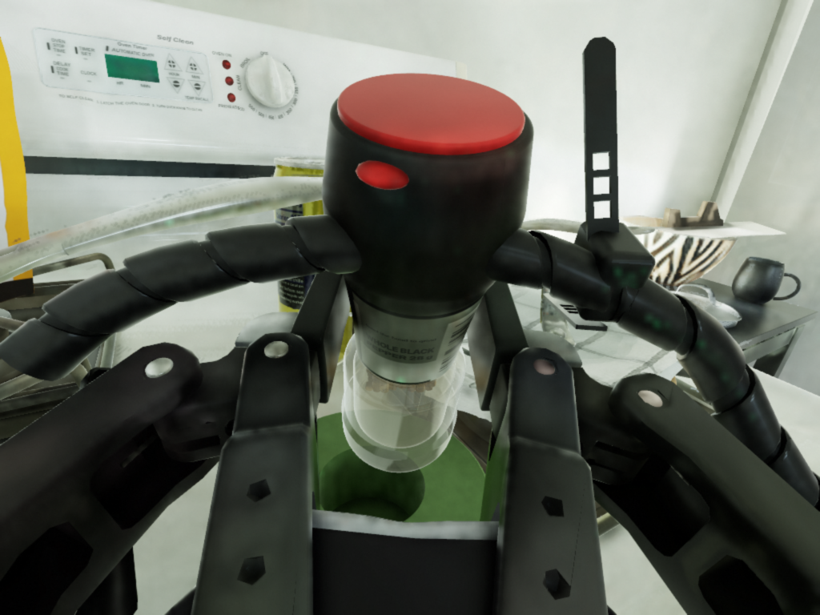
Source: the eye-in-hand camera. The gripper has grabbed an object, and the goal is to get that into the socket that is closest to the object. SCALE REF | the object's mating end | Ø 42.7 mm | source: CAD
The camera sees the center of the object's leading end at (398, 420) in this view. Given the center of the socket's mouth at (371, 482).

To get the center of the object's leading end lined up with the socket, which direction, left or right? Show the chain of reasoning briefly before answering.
Bottom at (398, 420), socket at (371, 482)
Gap along the axis ≈ 28.4 mm
Pushed straight in, it lands at (393, 475)
Its miss has a component of 21.1 px right
Scale that way ≈ 2.42 px/mm
Offset = 21.1 / 2.42 = 8.7 mm
So: Left
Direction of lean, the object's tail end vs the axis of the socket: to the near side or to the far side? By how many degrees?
Near side, 24°
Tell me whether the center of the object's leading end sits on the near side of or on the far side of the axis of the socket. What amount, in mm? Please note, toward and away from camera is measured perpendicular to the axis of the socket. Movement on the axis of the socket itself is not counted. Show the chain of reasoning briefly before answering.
Bottom at (398, 420), socket at (371, 482)
Gap along the axis ≈ 28.4 mm
Pushed straight in, it lands at (393, 475)
Its miss has a component of 8.2 px to the far side
Scale that way ≈ 1.87 px/mm
Offset = 8.2 / 1.87 = 4.4 mm
So: Far side, 4.4 mm
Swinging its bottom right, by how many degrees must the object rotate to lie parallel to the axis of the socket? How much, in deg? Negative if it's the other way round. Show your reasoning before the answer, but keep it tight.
Bottom at (398, 420)
50 mm back along its center line: (406, 341)
If it were straight, that would be at (408, 303)
The difference has a component of 0.2 px left
At about 3.08 px/mm, that's 0.2 / 3.08 = 0.1 mm
Its tail end leans asin(0.1 / 50) = 0° that way
So: 0
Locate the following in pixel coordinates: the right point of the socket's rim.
(425, 485)
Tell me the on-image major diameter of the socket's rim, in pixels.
108 px
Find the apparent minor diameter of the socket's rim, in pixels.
84 px
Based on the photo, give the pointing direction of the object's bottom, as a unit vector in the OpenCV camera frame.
[-0.07, 0.68, 0.73]
